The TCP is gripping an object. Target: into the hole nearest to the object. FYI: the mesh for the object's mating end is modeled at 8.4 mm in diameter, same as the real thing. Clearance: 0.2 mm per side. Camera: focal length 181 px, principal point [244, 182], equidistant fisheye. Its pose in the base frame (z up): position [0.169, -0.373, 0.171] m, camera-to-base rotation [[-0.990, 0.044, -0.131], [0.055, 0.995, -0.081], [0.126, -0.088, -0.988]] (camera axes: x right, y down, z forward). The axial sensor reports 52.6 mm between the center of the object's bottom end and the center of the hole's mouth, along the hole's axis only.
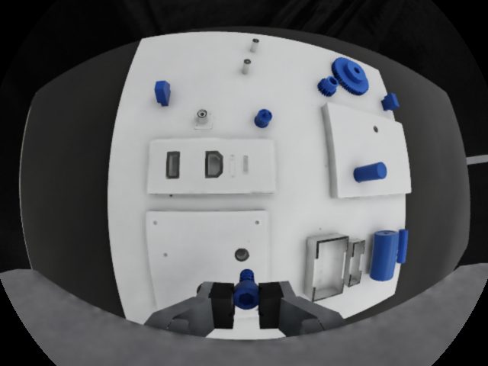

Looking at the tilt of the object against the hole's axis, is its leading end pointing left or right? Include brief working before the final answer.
Leading end at [247, 274]
20 mm back along its center line: [246, 290]
If it were straight, that would be at [252, 289]
The difference has a component of 6.0 px left
At about 2.01 px/mm, that's 6.0 / 2.01 = 3.0 mm
Its rear end leans asin(3.0 / 20) = 9° that way, so its leading end points right
Answer: Right
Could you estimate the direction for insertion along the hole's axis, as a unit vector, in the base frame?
[0.00, 0.00, -1.00]
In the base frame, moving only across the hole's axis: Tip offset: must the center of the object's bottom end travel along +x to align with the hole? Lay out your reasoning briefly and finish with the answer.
Move right ≈ 1.5 mm, along [-0.96, -0.27, 0.00]
Move farther from the camera ≈ 4.7 mm, along [-0.27, 0.96, 0.00]
x: 1.5 × -0.96 + 4.7 × -0.27 = -2.7 mm
Answer: No
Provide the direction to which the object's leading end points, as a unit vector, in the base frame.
[-0.15, 0.00, -0.99]
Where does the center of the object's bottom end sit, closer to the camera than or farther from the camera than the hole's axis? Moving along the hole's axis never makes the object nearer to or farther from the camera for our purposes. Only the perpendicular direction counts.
Closer
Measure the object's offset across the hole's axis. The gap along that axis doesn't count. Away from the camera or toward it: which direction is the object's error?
Toward the camera.
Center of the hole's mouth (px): [241, 255]
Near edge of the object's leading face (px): [244, 268]
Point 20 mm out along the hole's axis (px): [244, 262]
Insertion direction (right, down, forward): [-0.13, 0.09, 0.99]
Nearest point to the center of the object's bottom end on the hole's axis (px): [251, 280]
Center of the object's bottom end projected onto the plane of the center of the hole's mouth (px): [238, 250]
